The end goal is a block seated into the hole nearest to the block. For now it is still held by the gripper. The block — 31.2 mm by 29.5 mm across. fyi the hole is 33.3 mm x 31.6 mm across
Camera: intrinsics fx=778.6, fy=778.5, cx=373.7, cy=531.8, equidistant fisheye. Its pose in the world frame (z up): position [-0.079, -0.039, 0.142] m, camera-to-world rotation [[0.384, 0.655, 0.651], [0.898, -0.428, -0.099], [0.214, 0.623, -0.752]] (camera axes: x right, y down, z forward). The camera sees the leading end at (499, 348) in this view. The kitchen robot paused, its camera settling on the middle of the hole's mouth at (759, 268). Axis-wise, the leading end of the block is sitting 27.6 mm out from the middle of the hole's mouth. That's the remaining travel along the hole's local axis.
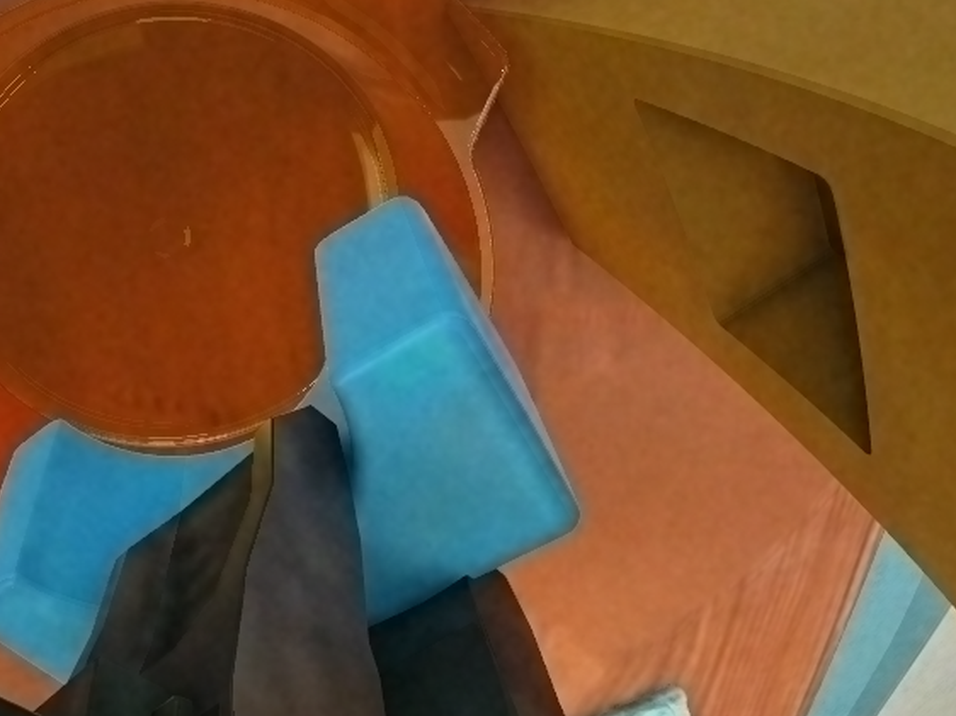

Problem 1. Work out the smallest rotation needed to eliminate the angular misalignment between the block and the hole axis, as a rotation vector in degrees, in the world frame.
[-8, -1, 0]
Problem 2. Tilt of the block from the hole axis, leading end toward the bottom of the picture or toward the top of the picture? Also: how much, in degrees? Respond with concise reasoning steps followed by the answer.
Leading end at (499, 348)
50 mm back along its center line: (142, 546)
If it were straight, that would be at (141, 586)
The difference has a component of 35.1 px toward the top of the picture
At about 8.07 px/mm, that's 35.1 / 8.07 = 4.3 mm
Its rear end leans asin(4.3 / 50) = 5° that way, so its leading end points toward the bottom of the picture
Answer: Down, 5 deg
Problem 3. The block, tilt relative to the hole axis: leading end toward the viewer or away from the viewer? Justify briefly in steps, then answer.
Leading end at (499, 348)
50 mm back along its center line: (142, 546)
If it were straight, that would be at (141, 586)
The difference has a component of 19.9 px away from the viewer
At about 3.66 px/mm, that's 19.9 / 3.66 = 5.4 mm
Its rear end leans asin(5.4 / 50) = 6° that way, so its leading end points toward the viewer
Answer: Toward
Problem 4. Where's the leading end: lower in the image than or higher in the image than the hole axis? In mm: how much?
Higher, 7.2 mm
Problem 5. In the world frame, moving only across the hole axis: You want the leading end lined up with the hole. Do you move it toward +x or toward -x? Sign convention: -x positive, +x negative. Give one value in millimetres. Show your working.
Move toward the bottom of the picture ≈ 7.2 mm, along [0.80, 0.12, 0.59]
Move away from the viewer ≈ -6.0 mm, along [0.58, 0.09, -0.81]
x: 7.2 × 0.8 + -6.0 × 0.58 = 2.3 mm
Answer: -2.3
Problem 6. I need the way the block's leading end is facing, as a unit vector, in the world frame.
[-0.14, 0.98, 0.14]
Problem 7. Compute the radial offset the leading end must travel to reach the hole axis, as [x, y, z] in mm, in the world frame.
[2.3, 0.4, 9.1]
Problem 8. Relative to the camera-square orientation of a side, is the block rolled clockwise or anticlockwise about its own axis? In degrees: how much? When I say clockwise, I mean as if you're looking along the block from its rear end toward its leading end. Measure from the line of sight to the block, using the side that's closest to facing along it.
Clockwise, 35 deg
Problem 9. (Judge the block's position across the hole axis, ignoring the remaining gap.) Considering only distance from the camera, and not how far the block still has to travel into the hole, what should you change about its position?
Move it closer to the camera
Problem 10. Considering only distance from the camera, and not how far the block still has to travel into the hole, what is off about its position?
It is too far from the camera
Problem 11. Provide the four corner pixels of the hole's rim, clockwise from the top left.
(630, 96), (829, 180), (872, 459), (715, 321)
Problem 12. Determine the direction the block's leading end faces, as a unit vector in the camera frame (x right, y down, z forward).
[0.85, -0.43, -0.30]
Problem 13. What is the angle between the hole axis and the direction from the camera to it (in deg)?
67 deg
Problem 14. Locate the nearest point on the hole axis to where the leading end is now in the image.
(541, 405)
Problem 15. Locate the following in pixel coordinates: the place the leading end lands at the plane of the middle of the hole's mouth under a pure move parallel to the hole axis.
(705, 221)
